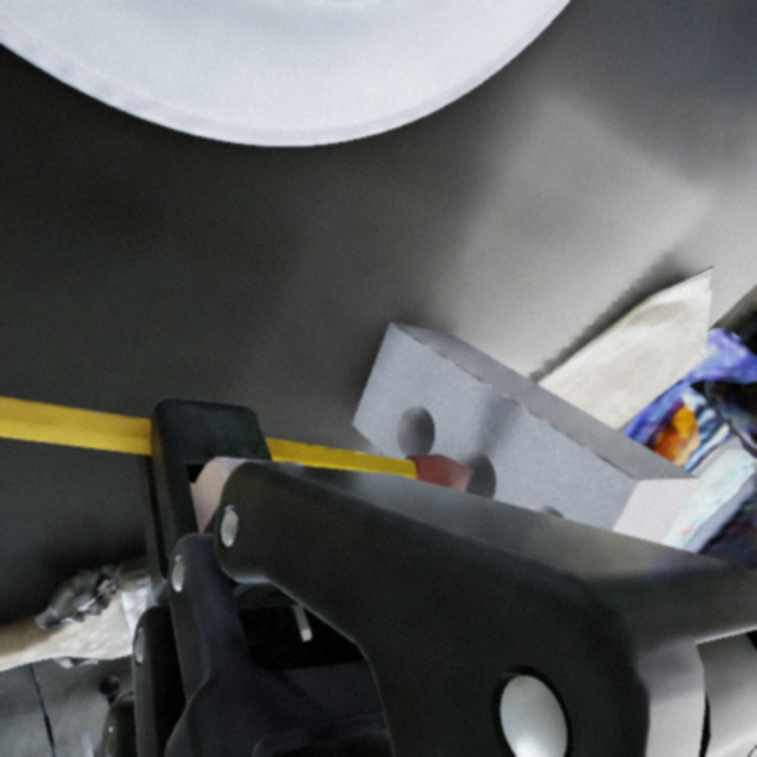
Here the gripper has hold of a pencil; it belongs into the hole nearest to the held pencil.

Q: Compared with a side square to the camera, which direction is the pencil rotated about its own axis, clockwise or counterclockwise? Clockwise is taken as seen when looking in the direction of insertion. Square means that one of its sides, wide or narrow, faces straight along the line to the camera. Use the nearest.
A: Clockwise
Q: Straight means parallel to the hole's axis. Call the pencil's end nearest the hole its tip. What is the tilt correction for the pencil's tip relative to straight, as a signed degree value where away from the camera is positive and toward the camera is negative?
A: +5°
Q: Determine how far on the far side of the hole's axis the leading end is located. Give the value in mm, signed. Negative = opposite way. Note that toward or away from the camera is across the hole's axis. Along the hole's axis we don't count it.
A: 0
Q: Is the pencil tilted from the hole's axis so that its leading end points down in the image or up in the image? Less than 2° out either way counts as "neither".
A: Down
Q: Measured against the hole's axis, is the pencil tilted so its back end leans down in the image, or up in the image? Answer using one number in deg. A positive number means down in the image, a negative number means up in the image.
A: -7
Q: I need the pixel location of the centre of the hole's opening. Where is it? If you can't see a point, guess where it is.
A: [471, 480]
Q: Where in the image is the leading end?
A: [467, 481]
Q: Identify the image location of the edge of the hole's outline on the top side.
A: [470, 449]
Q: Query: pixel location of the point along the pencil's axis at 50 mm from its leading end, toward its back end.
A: [314, 460]
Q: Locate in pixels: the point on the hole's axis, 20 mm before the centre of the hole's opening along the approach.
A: [422, 481]
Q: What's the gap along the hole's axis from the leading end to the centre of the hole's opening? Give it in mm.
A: 2 mm
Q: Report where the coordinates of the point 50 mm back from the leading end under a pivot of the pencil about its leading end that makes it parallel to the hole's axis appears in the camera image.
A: [323, 484]
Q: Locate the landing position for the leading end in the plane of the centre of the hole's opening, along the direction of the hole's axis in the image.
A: [472, 481]
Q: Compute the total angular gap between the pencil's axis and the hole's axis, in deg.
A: 8°
